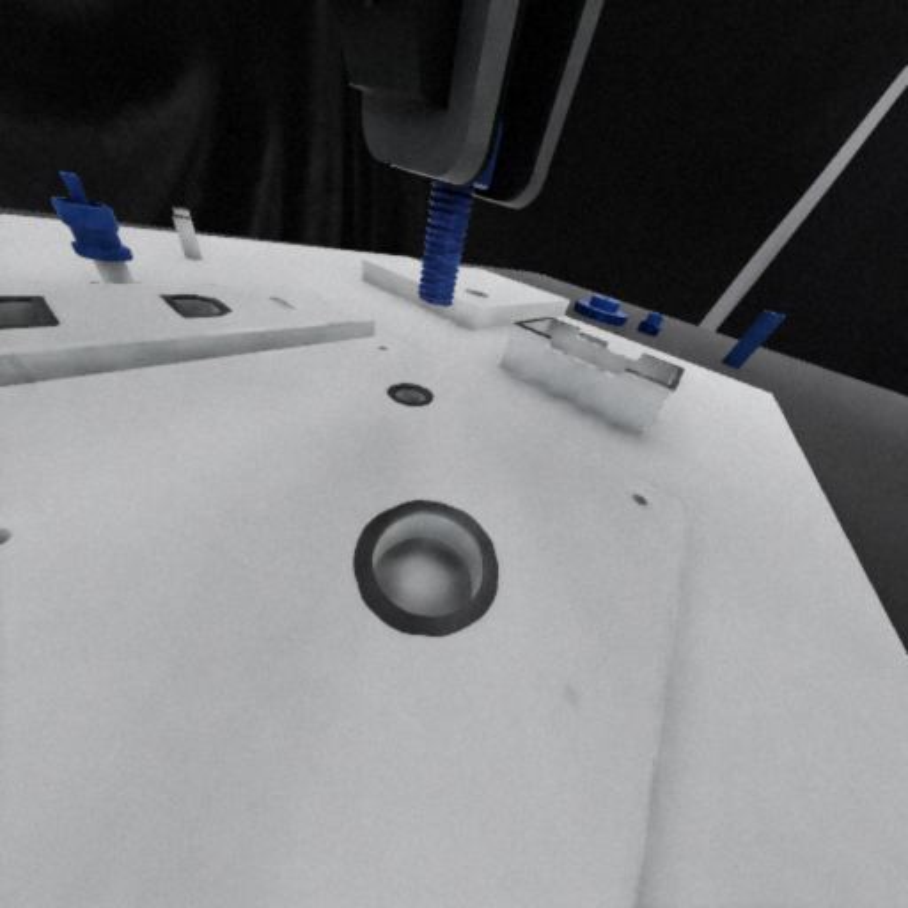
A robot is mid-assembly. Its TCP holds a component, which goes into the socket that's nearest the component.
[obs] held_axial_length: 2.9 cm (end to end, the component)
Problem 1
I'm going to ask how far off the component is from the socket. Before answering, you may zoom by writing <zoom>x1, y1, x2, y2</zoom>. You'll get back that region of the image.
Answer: <zoom>240, 130, 620, 510</zoom>
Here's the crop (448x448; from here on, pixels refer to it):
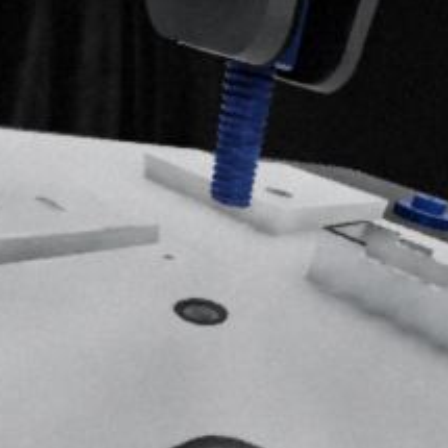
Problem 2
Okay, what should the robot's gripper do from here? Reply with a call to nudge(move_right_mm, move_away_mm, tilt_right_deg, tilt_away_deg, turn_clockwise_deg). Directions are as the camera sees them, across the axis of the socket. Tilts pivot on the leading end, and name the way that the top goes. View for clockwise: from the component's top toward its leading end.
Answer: nudge(-2.7, 0.0, -1, 1, 0)
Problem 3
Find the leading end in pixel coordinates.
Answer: (229, 200)
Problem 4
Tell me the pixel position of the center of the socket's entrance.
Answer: (201, 311)
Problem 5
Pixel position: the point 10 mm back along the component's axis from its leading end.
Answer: (240, 138)
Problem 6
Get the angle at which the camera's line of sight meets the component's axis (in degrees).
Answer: 77
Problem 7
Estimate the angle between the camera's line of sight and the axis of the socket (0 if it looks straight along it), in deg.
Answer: 61
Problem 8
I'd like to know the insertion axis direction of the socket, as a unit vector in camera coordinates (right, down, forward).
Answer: [-0.21, 0.75, 0.63]
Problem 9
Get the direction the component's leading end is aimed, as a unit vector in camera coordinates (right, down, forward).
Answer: [-0.22, 0.74, 0.64]
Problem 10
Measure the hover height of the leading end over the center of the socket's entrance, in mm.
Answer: 24.8
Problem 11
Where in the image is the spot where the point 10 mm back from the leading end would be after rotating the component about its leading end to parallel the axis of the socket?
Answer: (239, 138)
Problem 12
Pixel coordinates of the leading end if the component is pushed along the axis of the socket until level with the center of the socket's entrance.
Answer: (212, 313)
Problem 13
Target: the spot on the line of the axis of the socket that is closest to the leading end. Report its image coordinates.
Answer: (215, 197)
